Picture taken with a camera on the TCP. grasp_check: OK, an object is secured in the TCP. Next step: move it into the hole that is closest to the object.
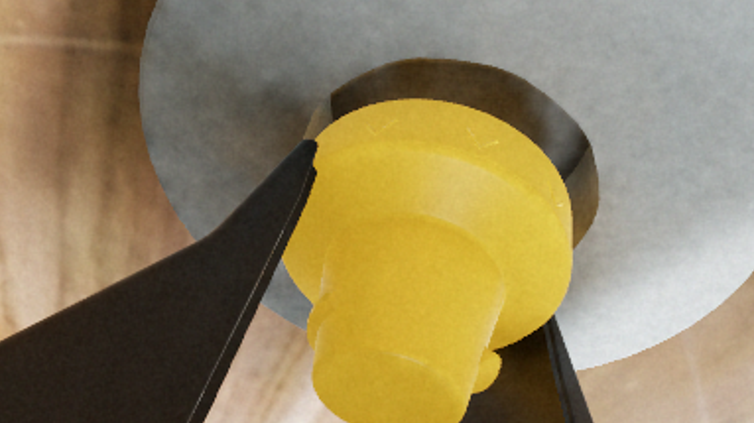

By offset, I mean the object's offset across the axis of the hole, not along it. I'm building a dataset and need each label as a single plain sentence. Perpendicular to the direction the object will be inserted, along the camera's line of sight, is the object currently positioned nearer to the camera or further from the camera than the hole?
It is positioned further from the camera.
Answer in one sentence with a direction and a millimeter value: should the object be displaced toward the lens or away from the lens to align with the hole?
It should be displaced 3.8 mm toward the lens.
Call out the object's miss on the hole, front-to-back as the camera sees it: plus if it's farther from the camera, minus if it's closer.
+3.8 mm
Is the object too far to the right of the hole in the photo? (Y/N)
N
